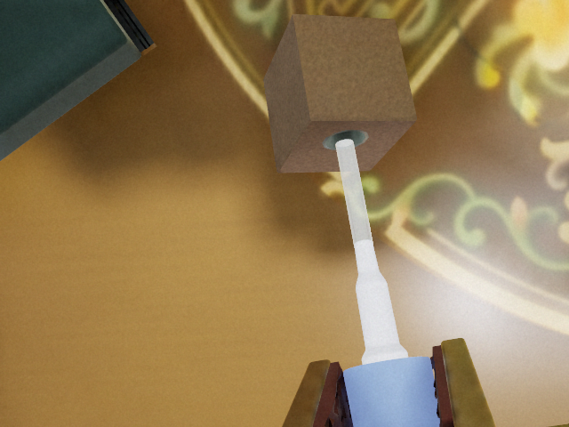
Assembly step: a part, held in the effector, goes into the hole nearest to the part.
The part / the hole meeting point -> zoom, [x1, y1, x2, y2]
[270, 100, 420, 250]
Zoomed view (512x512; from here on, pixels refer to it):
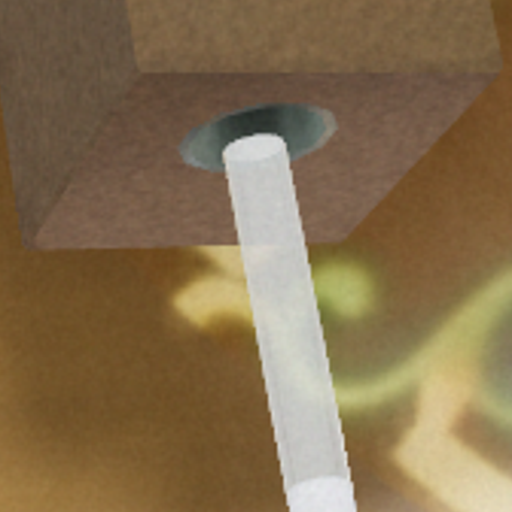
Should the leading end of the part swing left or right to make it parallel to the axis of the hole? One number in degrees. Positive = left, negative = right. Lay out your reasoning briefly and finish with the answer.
Leading end at (254, 148)
20 mm back along its center line: (300, 394)
If it were straight, that would be at (299, 394)
The difference has a component of 1.3 px right
At about 13.74 px/mm, that's 1.3 / 13.74 = 0.1 mm
Its tail end leans asin(0.1 / 20) = 0° that way
=> 0
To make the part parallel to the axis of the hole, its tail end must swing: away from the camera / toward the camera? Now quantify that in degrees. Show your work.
Leading end at (254, 148)
20 mm back along its center line: (300, 394)
If it were straight, that would be at (299, 394)
The difference has a component of 0.7 px away from the camera
At about 4.11 px/mm, that's 0.7 / 4.11 = 0.2 mm
Its tail end leans asin(0.2 / 20) = 1° that way, so its leading end points toward the camera
=> Toward, 1°
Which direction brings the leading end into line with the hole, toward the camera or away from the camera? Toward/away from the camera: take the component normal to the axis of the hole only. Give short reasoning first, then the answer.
Leading end at (254, 148), hole at (257, 138)
Gap along the axis ≈ 2.9 mm
Pushed straight in, it lands at (248, 114)
Its miss has a component of 24.8 px toward the camera
Scale that way ≈ 5.31 px/mm
Offset = 24.8 / 5.31 = 4.7 mm
=> Away
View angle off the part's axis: 67°
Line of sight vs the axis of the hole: 66°
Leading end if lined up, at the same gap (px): (263, 170)
